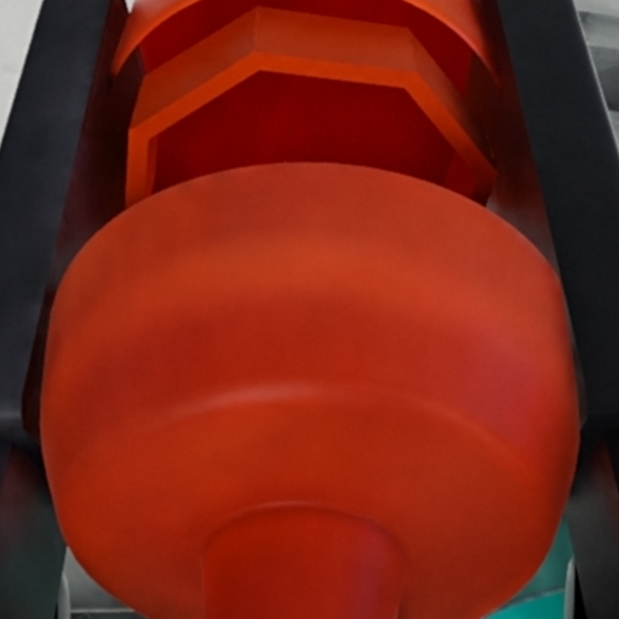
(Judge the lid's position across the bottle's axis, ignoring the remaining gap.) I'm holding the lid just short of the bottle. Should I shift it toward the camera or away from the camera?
I should shift it toward the camera.
